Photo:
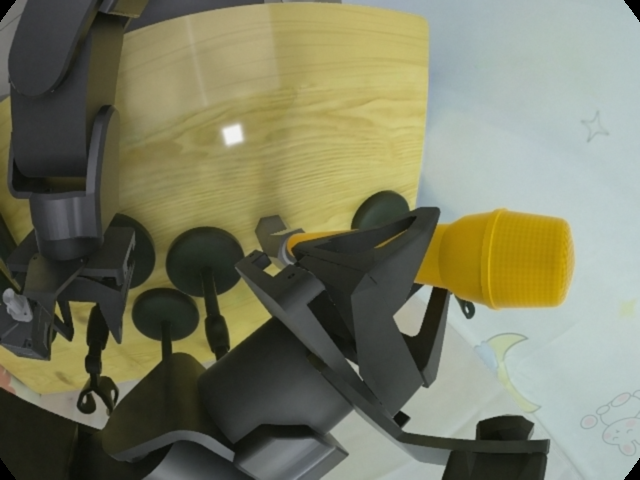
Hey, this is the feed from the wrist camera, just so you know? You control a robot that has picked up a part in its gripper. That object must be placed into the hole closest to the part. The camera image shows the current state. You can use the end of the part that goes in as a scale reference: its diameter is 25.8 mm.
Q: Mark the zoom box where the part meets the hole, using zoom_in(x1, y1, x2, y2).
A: zoom_in(240, 210, 340, 310)
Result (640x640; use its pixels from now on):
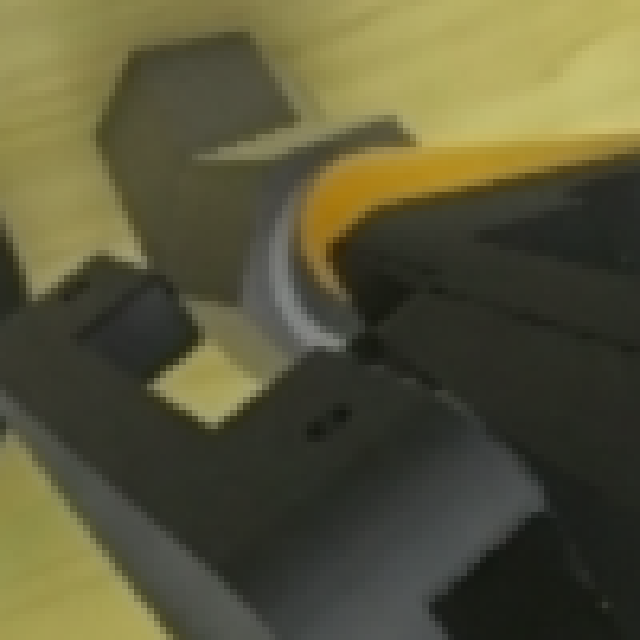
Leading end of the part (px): (364, 227)
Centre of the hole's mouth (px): (366, 258)
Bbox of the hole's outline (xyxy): [288, 173, 440, 344]
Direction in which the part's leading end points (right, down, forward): [-0.53, -0.02, 0.85]
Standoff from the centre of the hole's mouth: 11.0 mm
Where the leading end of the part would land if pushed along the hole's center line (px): (334, 225)

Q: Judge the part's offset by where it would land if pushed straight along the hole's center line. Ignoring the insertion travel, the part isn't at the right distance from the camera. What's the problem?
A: It's too close to the camera.
